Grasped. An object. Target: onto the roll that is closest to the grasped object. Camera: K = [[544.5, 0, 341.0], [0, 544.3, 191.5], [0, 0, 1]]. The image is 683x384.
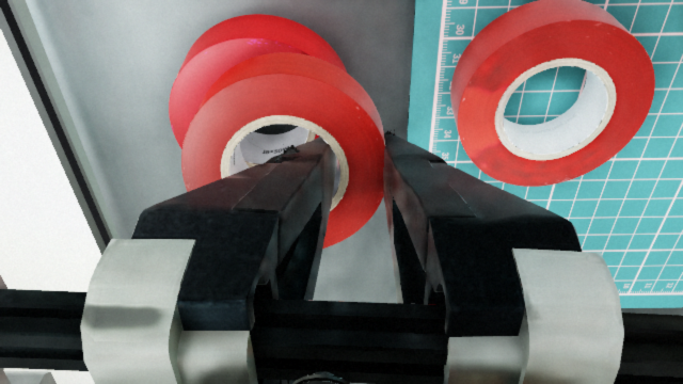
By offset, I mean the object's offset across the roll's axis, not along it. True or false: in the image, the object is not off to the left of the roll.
True

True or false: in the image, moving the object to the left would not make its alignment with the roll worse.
True

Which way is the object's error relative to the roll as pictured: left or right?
Right

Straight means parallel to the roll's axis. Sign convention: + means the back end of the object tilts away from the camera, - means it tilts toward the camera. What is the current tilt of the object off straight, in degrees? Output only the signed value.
-8
